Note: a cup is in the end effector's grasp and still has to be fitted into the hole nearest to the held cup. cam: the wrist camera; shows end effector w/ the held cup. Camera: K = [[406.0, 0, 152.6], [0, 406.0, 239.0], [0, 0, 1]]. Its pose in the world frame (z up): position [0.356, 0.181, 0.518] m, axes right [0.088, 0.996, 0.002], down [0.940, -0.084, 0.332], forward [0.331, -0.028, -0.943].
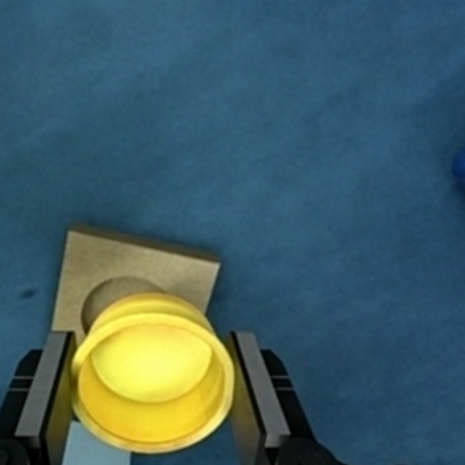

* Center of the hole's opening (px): (128, 319)
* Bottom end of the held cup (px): (151, 349)
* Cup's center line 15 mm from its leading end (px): (151, 380)
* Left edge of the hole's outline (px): (80, 316)
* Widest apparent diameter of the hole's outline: 95 px
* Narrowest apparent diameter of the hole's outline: 83 px
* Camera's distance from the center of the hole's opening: 20.3 cm
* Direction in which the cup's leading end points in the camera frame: [-0.01, -0.33, 0.94]
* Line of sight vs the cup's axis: 35°
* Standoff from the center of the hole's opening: 63 mm
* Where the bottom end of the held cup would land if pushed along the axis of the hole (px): (151, 270)
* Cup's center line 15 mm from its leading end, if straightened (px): (151, 380)
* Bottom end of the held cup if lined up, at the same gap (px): (118, 413)

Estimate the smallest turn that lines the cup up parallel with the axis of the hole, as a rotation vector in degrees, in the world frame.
[1, 0, 0]

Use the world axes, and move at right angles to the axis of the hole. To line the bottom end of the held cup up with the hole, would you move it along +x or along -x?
+x

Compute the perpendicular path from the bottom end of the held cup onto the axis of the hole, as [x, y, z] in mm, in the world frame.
[24.7, -13.7, 0.0]

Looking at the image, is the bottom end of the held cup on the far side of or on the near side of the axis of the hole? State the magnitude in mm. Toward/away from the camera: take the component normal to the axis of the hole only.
Near side, 27 mm

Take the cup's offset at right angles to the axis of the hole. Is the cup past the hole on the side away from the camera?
No

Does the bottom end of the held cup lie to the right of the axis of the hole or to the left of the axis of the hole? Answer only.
Right

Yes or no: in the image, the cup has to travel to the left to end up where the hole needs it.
Yes

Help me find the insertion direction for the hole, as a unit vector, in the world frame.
[0.00, 0.00, -1.00]
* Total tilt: 1°
